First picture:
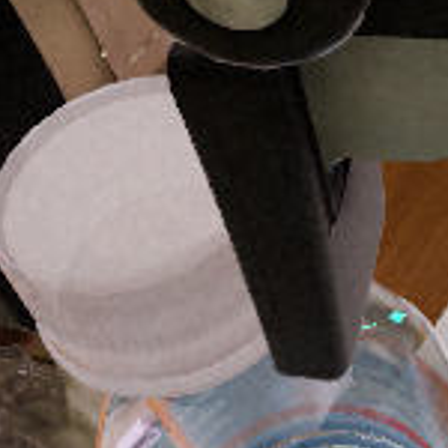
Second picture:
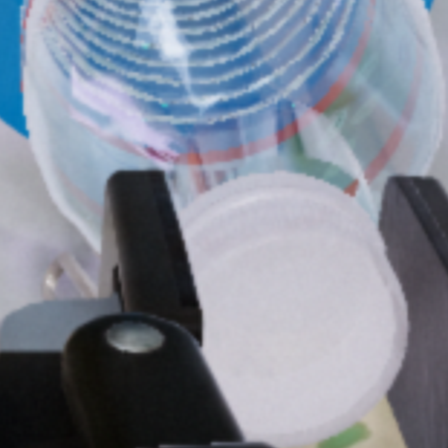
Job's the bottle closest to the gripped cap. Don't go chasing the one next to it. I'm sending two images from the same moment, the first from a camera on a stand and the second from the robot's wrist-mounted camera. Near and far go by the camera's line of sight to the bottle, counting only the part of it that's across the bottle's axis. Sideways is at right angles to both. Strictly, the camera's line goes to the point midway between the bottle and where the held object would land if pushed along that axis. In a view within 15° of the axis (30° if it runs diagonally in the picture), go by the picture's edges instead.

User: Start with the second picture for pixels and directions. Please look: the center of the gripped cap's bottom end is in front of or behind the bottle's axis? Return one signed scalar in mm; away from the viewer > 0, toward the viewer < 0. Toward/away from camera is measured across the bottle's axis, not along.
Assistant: 0

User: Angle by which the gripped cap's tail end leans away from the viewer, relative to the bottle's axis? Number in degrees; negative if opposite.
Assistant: -3.6

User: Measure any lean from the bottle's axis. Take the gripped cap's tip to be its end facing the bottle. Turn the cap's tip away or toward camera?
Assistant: toward

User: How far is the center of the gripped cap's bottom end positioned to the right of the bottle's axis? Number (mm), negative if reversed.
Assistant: -3

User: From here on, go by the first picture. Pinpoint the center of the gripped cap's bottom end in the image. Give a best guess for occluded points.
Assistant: (169, 273)

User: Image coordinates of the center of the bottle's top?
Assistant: (216, 302)

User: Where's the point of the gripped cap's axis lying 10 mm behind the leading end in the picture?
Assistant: (138, 206)

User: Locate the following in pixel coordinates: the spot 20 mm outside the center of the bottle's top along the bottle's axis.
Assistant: (158, 179)

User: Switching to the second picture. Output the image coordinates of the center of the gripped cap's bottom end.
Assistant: (268, 286)

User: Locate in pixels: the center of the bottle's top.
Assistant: (284, 248)

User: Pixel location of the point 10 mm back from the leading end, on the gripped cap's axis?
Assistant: (282, 325)

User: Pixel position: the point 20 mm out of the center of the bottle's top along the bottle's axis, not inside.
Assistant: (312, 334)

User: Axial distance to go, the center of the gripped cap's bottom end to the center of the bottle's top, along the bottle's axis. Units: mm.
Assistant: 7 mm

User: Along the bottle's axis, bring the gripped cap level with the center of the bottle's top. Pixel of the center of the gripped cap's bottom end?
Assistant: (259, 258)

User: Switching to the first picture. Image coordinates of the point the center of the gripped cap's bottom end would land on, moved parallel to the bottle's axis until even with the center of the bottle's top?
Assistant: (188, 310)

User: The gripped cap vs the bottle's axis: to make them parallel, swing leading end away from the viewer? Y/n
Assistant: Yes

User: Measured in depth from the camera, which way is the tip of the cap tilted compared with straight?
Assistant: Toward the camera
